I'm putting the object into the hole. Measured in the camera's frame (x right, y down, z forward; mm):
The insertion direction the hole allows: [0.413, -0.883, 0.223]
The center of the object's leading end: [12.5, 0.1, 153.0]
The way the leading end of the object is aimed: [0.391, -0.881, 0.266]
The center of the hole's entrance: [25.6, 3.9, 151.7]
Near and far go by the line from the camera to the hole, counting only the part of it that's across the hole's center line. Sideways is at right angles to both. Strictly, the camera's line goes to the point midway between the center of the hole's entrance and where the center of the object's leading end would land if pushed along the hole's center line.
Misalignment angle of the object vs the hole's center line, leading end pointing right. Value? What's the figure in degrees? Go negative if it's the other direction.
-1
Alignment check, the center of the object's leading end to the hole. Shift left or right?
right
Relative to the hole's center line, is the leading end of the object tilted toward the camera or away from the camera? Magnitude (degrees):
away, 2°
